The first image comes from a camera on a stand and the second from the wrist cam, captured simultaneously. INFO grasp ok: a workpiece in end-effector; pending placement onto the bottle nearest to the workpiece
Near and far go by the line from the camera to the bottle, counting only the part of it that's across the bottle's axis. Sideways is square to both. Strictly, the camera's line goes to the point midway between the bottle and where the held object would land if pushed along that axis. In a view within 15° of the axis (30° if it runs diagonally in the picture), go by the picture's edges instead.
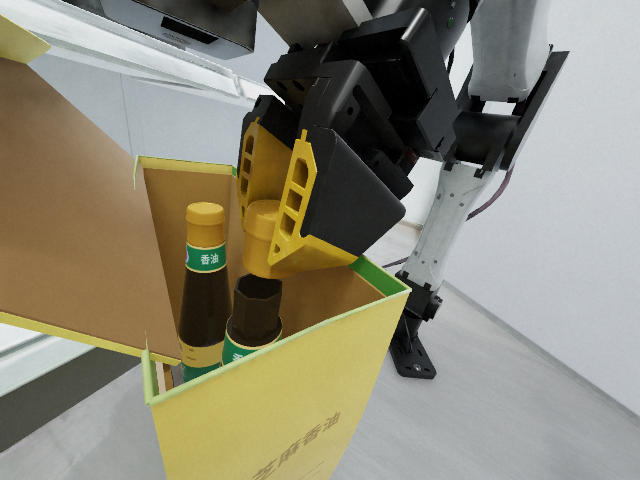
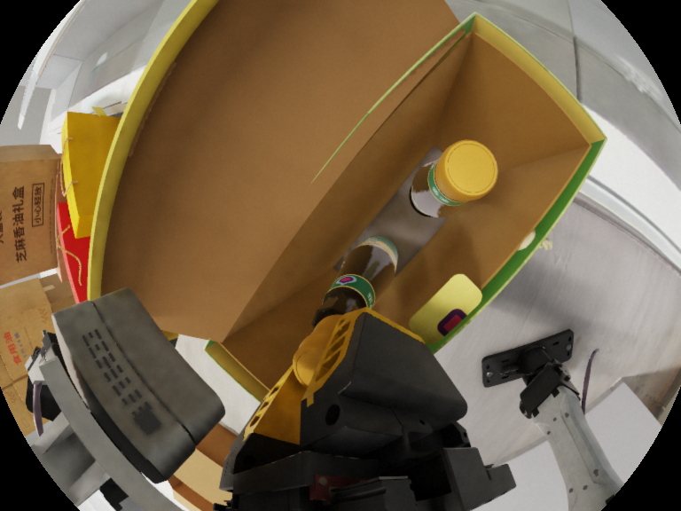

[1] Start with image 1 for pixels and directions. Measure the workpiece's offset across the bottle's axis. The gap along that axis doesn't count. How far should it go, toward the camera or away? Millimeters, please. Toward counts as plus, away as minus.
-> +7.8 mm
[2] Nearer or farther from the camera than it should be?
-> farther
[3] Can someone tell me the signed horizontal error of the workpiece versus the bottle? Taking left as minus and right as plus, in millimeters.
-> +5.3 mm
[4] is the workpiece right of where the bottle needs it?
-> yes
